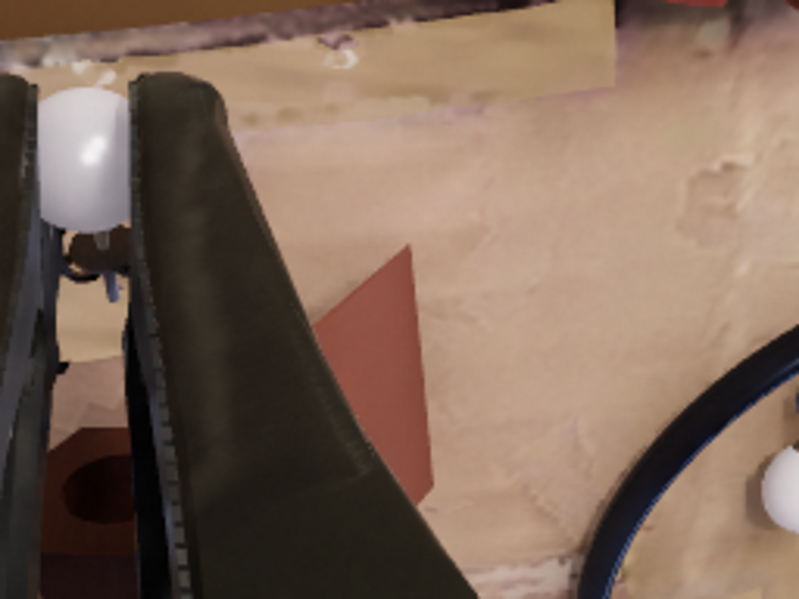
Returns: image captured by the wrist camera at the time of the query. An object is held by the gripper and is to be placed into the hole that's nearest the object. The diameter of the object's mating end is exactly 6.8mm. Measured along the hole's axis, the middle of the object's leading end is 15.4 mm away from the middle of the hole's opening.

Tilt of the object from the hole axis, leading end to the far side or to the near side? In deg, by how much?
15 degrees to the far side
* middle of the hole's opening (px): [116, 488]
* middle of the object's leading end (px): [114, 300]
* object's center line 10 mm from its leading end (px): [93, 198]
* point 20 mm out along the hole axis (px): [70, 262]
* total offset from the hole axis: 2.9 mm
